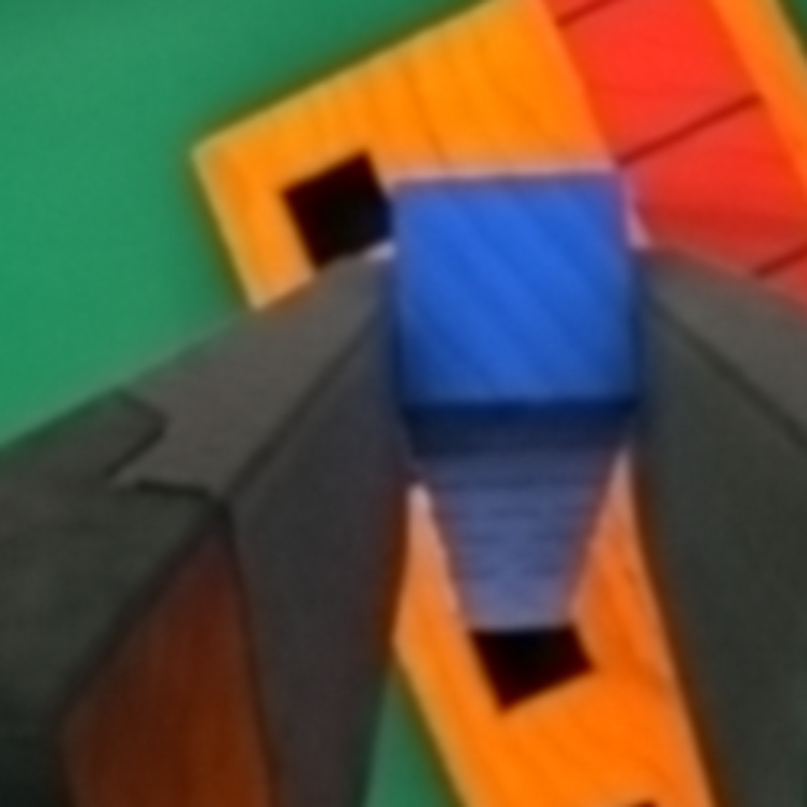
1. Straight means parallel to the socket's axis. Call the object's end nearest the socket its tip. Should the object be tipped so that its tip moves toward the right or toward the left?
Its tip should move toward the right.

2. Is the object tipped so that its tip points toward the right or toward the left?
Its tip points toward the left.

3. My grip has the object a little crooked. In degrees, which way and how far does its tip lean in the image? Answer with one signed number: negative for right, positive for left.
10°

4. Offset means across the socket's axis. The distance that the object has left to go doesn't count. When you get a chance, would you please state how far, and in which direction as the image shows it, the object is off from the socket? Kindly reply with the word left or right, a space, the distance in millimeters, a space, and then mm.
right 3.9 mm

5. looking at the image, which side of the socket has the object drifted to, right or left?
right

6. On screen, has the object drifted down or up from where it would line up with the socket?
Up

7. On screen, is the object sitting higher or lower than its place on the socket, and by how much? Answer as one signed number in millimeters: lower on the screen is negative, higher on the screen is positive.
+9.5 mm

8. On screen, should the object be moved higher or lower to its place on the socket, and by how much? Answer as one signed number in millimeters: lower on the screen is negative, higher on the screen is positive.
-9.5 mm

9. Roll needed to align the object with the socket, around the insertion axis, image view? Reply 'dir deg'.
ccw 21

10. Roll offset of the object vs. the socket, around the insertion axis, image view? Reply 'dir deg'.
cw 21

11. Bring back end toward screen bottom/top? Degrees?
Toward screen bottom, 5°

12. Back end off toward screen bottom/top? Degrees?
Toward screen top, 5°

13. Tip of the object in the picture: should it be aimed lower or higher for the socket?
higher
